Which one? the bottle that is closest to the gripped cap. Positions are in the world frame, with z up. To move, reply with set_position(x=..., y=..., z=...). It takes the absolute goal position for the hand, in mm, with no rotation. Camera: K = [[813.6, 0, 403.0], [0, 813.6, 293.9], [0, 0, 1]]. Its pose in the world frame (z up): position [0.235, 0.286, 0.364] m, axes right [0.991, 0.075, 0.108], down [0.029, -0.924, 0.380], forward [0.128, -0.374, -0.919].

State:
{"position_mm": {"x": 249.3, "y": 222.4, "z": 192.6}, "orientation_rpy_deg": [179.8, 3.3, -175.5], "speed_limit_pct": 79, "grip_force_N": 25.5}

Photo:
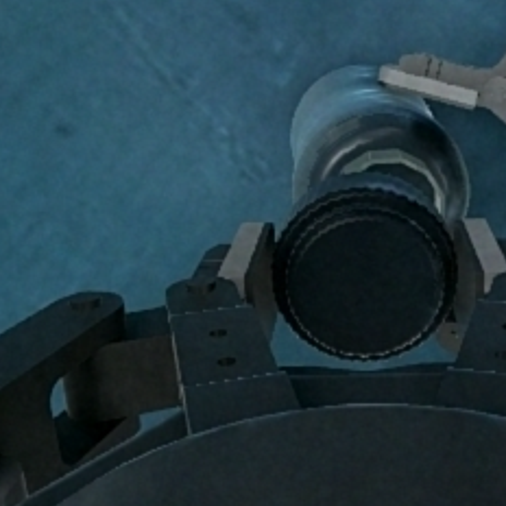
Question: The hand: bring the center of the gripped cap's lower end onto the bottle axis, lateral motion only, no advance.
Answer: set_position(x=260.5, y=215.9, z=192.6)
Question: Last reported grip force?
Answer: 25.5 N
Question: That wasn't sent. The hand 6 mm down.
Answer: set_position(x=249.3, y=222.4, z=186.6)
